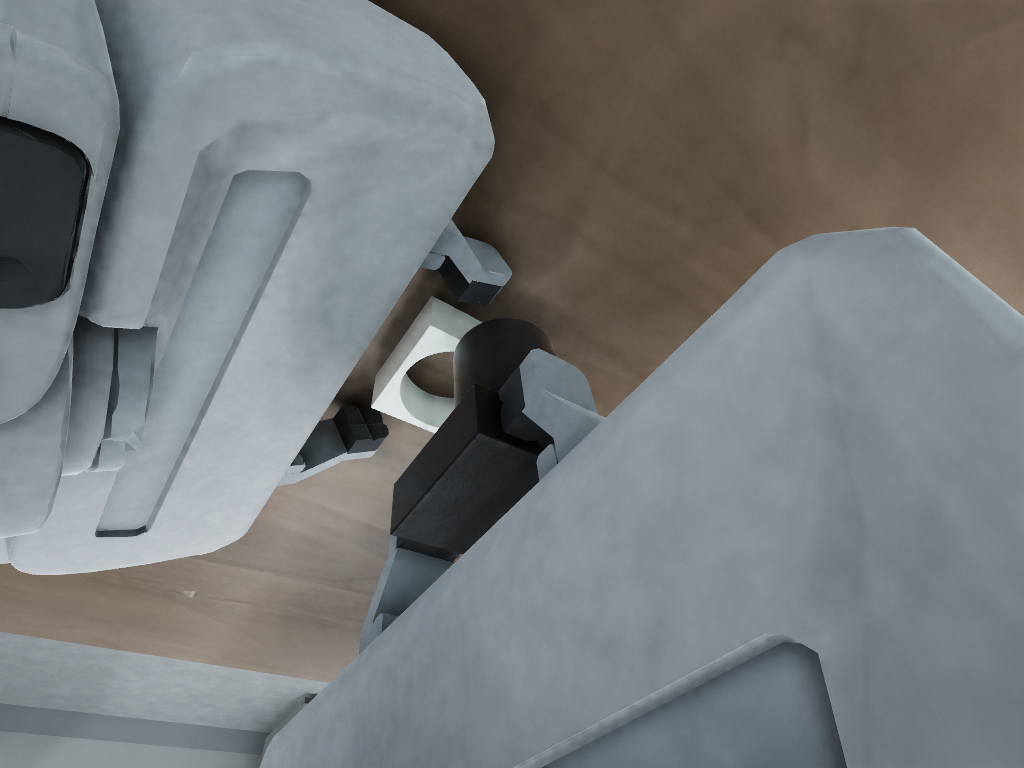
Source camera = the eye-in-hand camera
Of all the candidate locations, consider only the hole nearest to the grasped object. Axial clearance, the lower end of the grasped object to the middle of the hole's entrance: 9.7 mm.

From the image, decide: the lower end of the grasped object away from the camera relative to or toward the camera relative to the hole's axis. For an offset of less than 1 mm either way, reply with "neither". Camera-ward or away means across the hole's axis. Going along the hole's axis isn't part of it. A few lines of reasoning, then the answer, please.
Leading end at (504, 358), hole at (452, 392)
Gap along the axis ≈ 9.7 mm
Pushed straight in, it lands at (502, 342)
Its miss has a component of 47.5 px toward the camera
Scale that way ≈ 2.01 px/mm
Offset = 47.5 / 2.01 = 23.6 mm
=> Toward
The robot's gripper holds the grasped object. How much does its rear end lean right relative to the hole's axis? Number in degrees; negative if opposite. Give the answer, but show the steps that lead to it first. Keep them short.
Leading end at (504, 358)
50 mm back along its center line: (519, 467)
If it were straight, that would be at (517, 467)
The difference has a component of 2.2 px right
At about 3.46 px/mm, that's 2.2 / 3.46 = 0.6 mm
Its rear end leans asin(0.6 / 50) = 1° that way, so its leading end points left
=> +1
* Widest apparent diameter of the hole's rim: 104 px
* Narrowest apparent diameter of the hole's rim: 77 px
